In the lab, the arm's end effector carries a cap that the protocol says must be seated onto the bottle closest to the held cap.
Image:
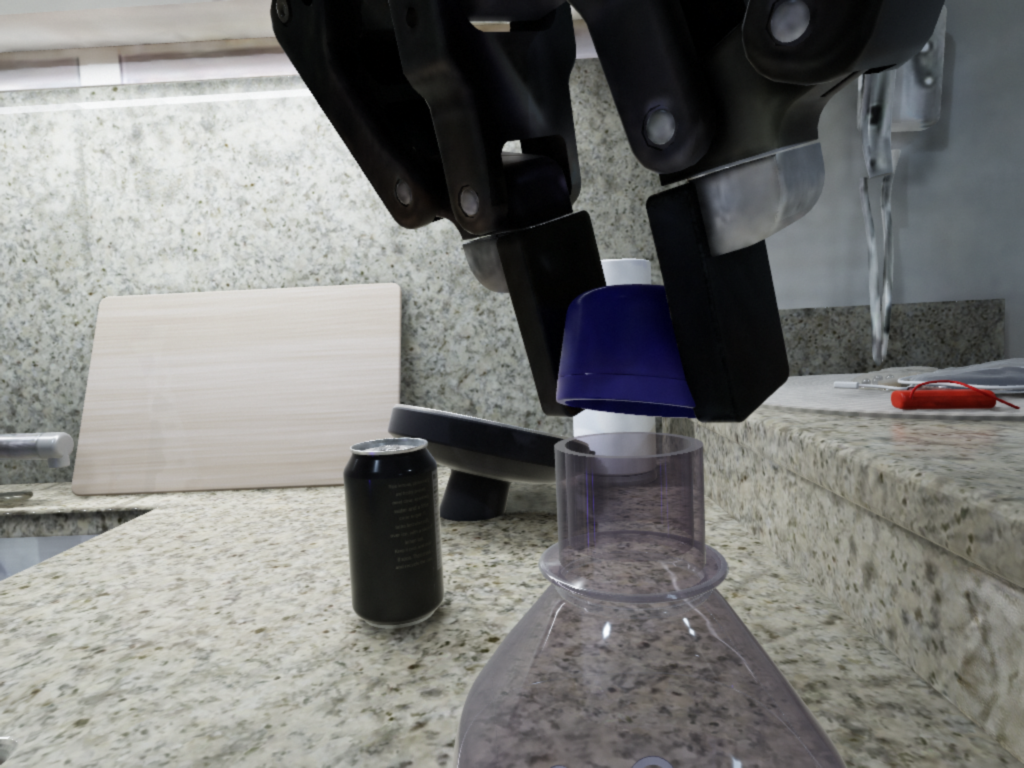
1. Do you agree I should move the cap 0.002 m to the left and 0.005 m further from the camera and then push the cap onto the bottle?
Not yet. That move goes the wrong way. Tilt the cap's top 6° to the left and 12° nearer to the camera, pivoting on its lower end. Move the cap 0.002 m to the left and 0.005 m nearer to the camera. Then push it straight on.
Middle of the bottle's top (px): (627, 443)
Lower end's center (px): (638, 409)
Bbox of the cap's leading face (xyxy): [555, 398, 725, 418]
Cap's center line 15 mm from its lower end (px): (644, 327)
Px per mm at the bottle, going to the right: 5.9
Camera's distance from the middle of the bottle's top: 11.0 cm
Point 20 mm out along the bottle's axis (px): (623, 327)
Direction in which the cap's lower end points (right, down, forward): [-0.10, 0.99, -0.11]
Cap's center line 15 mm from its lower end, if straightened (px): (635, 325)
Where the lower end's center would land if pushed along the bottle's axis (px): (639, 438)
